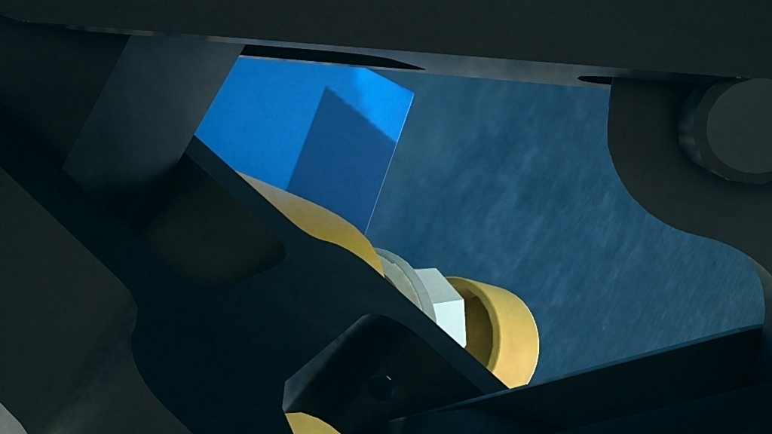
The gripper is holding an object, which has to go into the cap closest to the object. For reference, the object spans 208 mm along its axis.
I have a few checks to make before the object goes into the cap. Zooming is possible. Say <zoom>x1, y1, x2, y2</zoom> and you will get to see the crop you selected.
<zoom>330, 204, 560, 434</zoom>
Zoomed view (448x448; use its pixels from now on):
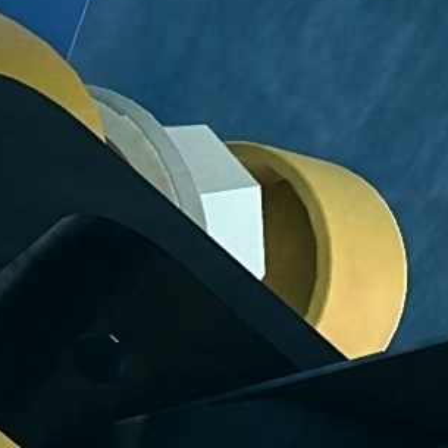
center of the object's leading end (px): (177, 227)
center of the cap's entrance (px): (225, 263)
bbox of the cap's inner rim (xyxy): [141, 156, 316, 374]
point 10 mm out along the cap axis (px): (173, 256)
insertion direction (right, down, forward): [0.65, 0.21, 0.73]
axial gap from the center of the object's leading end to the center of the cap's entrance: 13.1 mm
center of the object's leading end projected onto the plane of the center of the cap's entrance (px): (244, 239)
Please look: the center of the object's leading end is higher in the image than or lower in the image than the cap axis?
higher
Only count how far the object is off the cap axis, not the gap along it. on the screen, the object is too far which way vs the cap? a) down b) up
b
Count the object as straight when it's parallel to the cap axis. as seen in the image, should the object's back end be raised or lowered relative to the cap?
it should be raised.
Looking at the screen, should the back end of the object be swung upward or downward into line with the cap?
upward
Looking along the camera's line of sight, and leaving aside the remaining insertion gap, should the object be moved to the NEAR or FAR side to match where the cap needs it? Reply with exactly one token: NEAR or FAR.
FAR
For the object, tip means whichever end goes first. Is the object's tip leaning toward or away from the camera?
It's leaning away from the camera.
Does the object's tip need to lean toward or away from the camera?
It needs to lean toward the camera.
